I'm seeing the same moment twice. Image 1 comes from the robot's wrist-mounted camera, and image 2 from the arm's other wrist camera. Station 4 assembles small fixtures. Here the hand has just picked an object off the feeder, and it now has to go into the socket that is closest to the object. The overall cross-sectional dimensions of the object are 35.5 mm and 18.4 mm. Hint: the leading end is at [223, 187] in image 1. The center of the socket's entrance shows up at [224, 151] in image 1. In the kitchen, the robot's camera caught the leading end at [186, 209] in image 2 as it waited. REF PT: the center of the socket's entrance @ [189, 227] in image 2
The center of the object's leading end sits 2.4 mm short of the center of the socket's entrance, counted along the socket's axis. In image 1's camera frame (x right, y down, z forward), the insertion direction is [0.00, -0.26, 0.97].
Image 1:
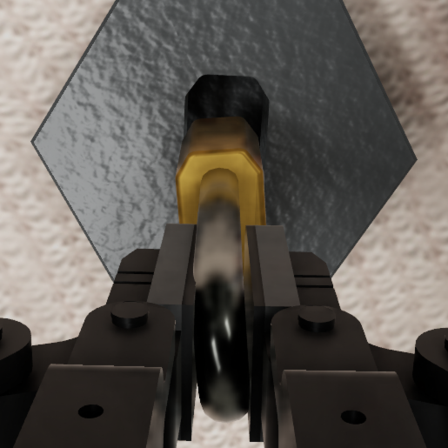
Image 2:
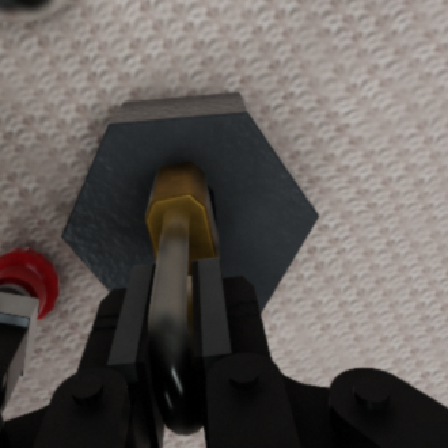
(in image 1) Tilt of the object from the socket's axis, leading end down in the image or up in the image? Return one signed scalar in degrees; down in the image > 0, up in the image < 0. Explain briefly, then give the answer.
Leading end at [223, 187]
50 mm back along its center line: [222, 265]
If it were straight, that would be at [224, 260]
The difference has a component of 5.3 px down in the image
At about 4.94 px/mm, that's 5.3 / 4.94 = 1.1 mm
Its tail end leans asin(1.1 / 50) = 1° that way, so its leading end points up in the image
Answer: -1
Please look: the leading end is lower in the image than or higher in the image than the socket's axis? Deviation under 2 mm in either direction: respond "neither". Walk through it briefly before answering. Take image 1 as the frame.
Leading end at [223, 187], socket at [224, 151]
Gap along the axis ≈ 2.4 mm
Pushed straight in, it lands at [223, 184]
Its miss has a component of 33.0 px down in the image
Scale that way ≈ 3.91 px/mm
Offset = 33.0 / 3.91 = 8.4 mm
Answer: lower
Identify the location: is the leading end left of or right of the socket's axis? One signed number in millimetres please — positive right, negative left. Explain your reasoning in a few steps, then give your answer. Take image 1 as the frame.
Leading end at [223, 187], socket at [224, 151]
Gap along the axis ≈ 2.4 mm
Pushed straight in, it lands at [223, 184]
Its miss has a component of 1.1 px left
Scale that way ≈ 4.05 px/mm
Offset = 1.1 / 4.05 = 0.3 mm
Answer: -0.3
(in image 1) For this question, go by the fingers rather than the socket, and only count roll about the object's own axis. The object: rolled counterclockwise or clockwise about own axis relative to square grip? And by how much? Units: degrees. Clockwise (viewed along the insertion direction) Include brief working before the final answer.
Across its leading end, its midline runs from [186, 189] to [260, 184]
Square in the fingers, that would run from [185, 186] to [260, 187]
So it's rolled about 5° counterclockwise
Answer: 5° counterclockwise
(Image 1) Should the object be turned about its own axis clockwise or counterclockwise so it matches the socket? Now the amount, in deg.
7° clockwise
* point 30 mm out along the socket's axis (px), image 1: [225, 185]
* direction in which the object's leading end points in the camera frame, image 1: [0.00, -0.28, 0.96]
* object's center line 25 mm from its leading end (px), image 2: [184, 241]
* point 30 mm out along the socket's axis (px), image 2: [187, 271]
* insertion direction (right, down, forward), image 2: [0.00, -0.31, 0.95]
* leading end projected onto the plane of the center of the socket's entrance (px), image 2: [186, 206]
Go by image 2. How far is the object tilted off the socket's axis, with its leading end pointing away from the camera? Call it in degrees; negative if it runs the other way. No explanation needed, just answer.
1
